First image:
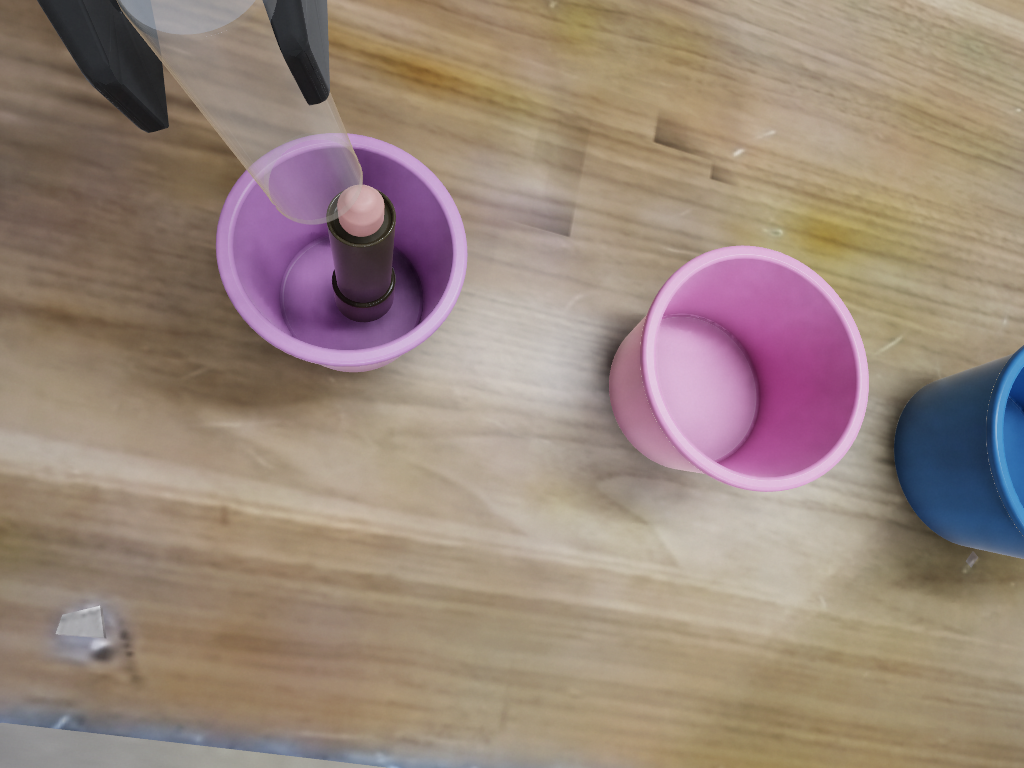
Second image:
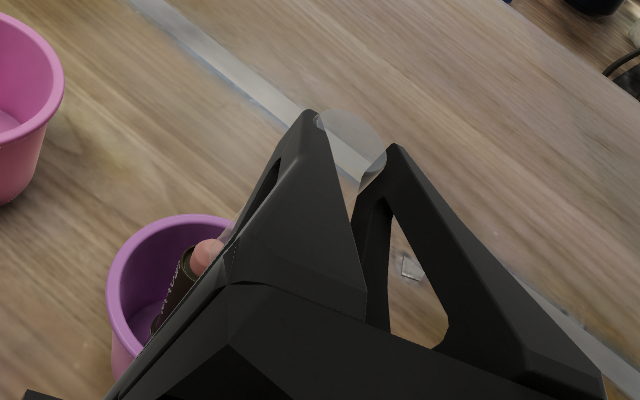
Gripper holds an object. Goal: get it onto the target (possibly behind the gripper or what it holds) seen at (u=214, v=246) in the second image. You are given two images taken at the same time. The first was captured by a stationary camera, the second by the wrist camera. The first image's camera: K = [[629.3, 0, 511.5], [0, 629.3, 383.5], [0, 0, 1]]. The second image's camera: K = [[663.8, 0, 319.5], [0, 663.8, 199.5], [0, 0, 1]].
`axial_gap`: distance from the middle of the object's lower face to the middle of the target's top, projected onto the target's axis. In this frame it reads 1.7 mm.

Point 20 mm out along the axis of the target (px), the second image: (233, 205)
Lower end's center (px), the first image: (315, 181)
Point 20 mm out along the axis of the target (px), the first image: (357, 149)
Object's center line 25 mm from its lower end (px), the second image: (283, 218)

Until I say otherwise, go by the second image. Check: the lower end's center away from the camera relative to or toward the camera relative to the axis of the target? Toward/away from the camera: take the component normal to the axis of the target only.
Toward

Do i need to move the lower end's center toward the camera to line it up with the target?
No
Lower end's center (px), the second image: (241, 264)

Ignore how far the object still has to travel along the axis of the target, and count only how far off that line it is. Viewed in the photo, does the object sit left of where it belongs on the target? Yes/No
No
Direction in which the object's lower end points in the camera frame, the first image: [-0.04, 0.12, 0.99]
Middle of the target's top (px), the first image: (360, 197)
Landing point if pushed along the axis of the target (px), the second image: (240, 267)
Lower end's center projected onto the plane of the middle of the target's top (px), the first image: (316, 185)

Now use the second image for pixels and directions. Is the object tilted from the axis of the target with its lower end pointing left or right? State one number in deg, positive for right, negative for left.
-9

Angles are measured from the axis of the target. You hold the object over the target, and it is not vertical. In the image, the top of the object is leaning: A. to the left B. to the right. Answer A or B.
B

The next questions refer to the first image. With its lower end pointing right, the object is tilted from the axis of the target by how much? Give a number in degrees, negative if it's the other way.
10

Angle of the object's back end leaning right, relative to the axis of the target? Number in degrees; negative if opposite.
-10

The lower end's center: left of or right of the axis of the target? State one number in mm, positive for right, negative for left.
-9.0

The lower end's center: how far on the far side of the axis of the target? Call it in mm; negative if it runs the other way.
3.4

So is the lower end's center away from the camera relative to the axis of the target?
Yes
